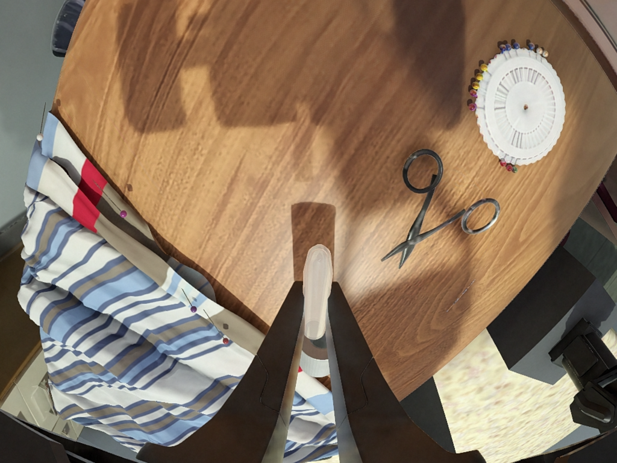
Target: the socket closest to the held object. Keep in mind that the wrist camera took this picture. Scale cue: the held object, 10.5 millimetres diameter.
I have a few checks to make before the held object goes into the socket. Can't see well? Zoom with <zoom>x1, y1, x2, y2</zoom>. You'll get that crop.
<zoom>240, 280, 340, 380</zoom>
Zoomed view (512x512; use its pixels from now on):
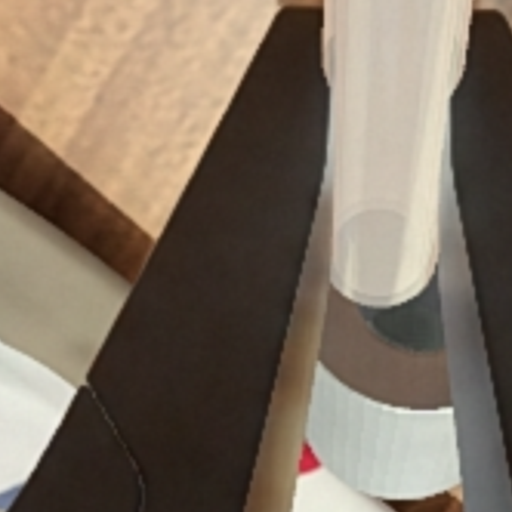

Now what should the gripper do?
Shift the held object 4.5 mm to the right and 1.4 mm away from the viewer. Then slide it straight in.
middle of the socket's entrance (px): [422, 286]
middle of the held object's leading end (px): [379, 252]
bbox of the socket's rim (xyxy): [354, 223, 491, 351]
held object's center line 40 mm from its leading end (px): [393, 66]
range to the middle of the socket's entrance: 15.8 cm
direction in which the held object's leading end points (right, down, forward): [-0.01, 0.60, 0.80]
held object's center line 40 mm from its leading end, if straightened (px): [397, 59]
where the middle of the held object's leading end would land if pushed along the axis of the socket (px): [375, 293]
